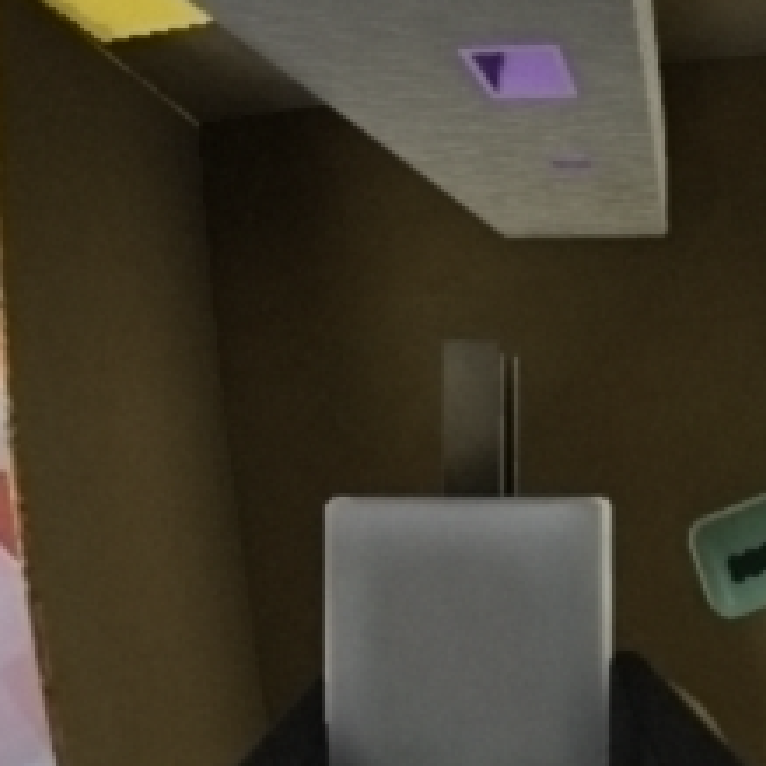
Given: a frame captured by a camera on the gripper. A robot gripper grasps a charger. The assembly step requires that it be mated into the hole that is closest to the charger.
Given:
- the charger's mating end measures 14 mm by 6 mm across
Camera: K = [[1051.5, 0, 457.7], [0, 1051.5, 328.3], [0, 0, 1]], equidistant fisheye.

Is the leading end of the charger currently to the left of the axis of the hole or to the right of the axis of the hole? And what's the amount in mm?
Left, 4.2 mm

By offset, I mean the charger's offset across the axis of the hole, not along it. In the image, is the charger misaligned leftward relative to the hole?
Yes

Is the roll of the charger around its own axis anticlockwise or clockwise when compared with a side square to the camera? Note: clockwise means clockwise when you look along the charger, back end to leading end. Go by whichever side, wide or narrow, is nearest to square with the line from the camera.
Anticlockwise

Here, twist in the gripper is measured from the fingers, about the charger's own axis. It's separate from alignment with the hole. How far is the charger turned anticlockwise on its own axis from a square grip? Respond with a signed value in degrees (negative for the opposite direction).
8.6

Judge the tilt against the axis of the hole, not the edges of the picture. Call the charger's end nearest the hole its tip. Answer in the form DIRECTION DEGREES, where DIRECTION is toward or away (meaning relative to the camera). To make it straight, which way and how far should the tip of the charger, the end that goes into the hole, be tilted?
toward 7.3

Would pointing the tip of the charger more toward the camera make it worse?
No

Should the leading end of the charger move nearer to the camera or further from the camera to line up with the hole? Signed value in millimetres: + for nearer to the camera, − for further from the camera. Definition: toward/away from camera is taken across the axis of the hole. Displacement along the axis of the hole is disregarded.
2.8

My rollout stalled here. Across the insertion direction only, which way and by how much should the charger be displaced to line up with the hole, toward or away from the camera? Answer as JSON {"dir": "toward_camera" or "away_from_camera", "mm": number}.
{"dir": "toward_camera", "mm": 2.8}

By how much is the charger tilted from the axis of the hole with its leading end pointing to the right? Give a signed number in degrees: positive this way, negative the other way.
-1.1

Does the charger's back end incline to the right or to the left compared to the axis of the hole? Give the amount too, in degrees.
Right, 1.1 degrees
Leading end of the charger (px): [481, 348]
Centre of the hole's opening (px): [522, 74]
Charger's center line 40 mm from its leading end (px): [482, 722]
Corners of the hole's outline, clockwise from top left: [469, 54], [550, 50], [568, 92], [497, 94]
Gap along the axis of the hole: 29.4 mm
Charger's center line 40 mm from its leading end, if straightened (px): [476, 710]
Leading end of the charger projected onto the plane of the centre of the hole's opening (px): [483, 80]
